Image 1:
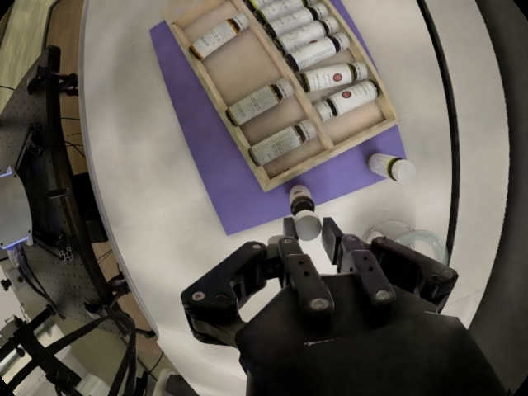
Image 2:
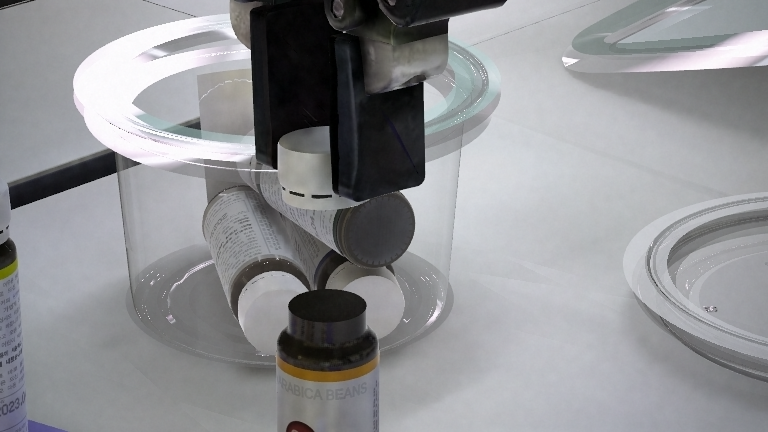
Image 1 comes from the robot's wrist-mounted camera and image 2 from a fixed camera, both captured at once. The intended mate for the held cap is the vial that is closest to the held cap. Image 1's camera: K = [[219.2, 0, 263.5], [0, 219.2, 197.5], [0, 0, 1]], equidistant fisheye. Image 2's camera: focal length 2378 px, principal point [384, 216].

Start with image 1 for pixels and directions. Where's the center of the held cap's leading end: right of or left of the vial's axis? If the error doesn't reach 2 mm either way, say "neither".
neither

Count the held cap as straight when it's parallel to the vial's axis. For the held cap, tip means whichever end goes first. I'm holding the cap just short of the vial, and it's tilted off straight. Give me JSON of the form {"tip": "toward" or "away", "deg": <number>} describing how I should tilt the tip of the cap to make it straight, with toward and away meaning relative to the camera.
{"tip": "away", "deg": 2}

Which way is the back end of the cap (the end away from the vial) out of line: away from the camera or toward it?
Away from the camera

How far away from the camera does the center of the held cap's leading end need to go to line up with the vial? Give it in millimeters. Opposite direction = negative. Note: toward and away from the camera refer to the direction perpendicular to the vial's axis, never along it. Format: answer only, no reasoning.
+0.2

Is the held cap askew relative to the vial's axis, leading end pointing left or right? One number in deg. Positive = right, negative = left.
-4

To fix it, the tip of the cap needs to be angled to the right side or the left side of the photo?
It needs to be angled to the right side.
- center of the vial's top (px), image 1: [303, 211]
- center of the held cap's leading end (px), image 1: [305, 222]
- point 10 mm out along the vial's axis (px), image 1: [304, 214]
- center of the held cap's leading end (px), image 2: [327, 195]
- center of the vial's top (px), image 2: [327, 305]
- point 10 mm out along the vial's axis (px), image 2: [327, 265]
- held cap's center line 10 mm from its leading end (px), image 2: [325, 153]
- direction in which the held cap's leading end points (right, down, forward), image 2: [0.03, 0.95, 0.32]
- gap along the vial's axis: 27.5 mm
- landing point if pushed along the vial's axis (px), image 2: [327, 305]
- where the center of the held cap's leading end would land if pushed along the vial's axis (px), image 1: [303, 211]
